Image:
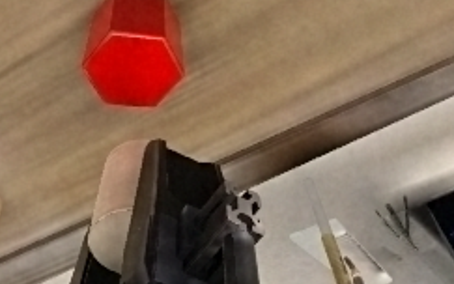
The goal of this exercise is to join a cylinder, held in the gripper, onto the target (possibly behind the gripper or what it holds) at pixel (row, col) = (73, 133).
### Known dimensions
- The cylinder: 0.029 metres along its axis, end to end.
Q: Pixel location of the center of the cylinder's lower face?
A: (145, 169)

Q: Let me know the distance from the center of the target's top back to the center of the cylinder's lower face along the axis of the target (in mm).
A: 36.2

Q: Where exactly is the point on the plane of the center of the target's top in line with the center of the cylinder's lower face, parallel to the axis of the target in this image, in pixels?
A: (147, 99)

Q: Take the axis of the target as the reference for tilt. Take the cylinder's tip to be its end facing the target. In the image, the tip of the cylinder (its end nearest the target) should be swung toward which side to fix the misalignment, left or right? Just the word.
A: left

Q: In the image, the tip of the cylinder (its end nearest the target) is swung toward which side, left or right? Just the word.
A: right

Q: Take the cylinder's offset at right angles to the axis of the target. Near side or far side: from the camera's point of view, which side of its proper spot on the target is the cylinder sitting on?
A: Far side

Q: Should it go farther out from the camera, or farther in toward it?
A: Farther in toward the camera, 14.0 mm.

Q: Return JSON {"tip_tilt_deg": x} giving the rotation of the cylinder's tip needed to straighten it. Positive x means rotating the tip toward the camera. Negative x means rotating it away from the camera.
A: {"tip_tilt_deg": 4}

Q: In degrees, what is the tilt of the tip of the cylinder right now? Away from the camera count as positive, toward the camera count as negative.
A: +4°

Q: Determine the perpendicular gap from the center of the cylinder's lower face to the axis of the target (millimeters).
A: 15.3
